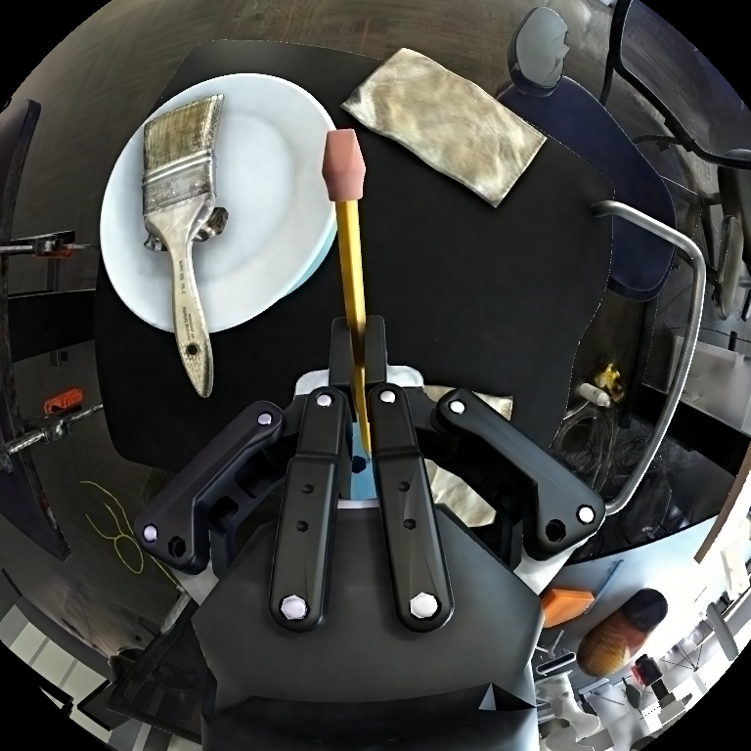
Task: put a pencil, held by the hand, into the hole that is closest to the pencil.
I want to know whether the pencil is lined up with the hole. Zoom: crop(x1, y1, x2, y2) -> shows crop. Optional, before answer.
crop(300, 410, 400, 510)
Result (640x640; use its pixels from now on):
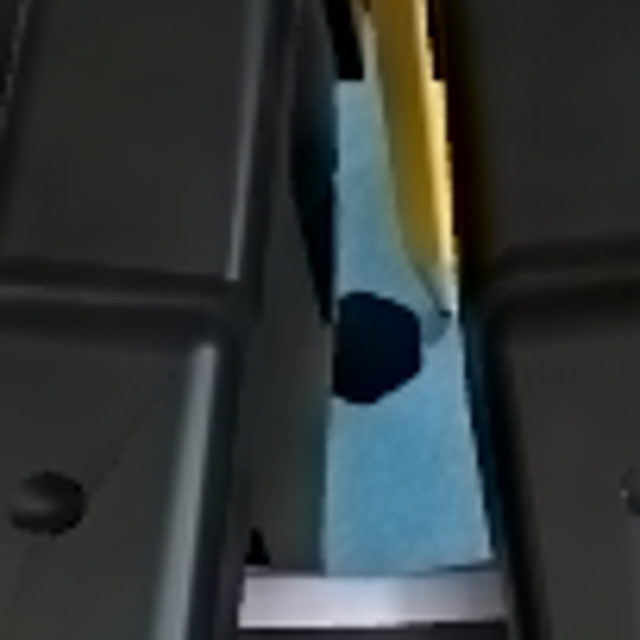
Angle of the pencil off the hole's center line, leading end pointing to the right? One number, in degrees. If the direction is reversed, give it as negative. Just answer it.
-2
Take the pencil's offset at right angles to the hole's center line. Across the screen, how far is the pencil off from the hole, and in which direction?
9 mm to the right
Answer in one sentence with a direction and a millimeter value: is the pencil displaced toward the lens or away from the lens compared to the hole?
It is displaced 1 mm away from the lens.
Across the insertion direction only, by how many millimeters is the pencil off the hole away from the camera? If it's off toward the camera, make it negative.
+1 mm
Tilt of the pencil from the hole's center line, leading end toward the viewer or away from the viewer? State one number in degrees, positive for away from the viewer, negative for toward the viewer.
-7
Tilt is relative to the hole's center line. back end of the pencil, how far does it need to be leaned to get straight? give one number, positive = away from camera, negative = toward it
-7°
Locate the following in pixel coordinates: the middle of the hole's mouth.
[361, 347]
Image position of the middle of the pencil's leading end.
[448, 317]
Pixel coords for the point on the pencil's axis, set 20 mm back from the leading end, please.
[435, 192]
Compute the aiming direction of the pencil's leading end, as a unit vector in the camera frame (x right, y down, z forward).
[0.04, 0.75, 0.66]
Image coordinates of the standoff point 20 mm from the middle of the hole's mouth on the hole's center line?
[336, 247]
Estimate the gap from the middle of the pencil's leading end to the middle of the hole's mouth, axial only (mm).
0
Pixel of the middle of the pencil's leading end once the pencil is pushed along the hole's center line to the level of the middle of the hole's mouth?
[448, 319]
